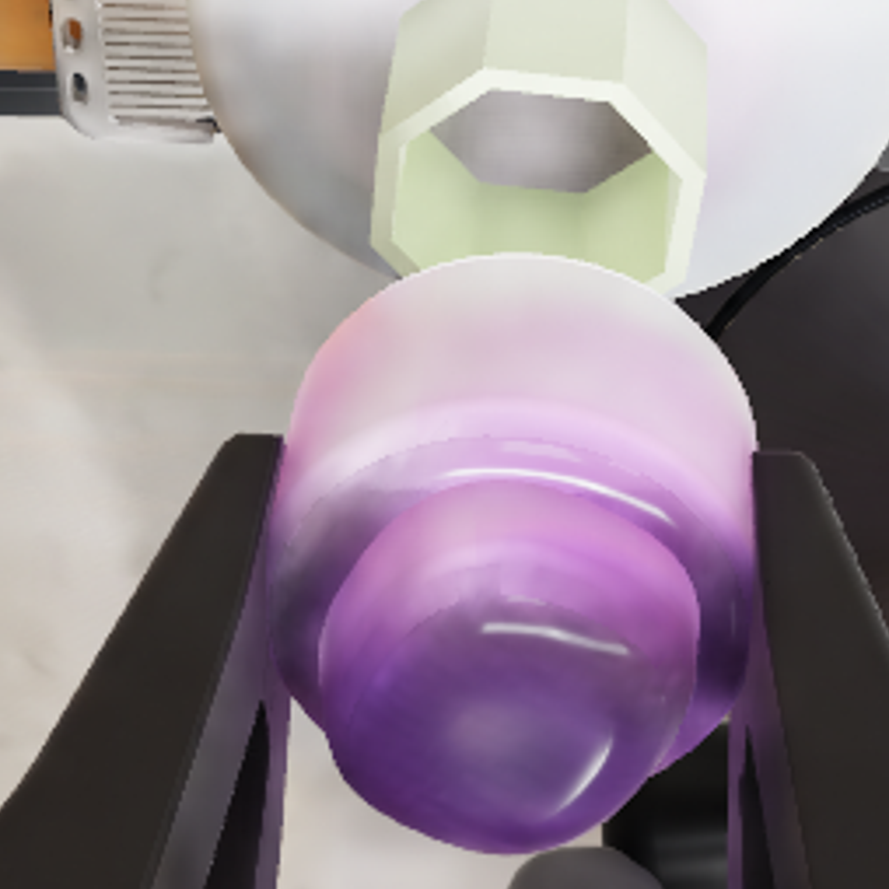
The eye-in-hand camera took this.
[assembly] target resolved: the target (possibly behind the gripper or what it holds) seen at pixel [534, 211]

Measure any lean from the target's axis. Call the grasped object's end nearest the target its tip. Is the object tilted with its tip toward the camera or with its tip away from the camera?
It's tilted 7° with its tip away from the camera.
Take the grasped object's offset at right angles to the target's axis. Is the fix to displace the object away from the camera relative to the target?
No
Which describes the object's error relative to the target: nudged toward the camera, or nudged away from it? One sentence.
It's nudged away from the camera.
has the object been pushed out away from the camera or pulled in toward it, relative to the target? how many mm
pushed out away from the camera, 2.6 mm
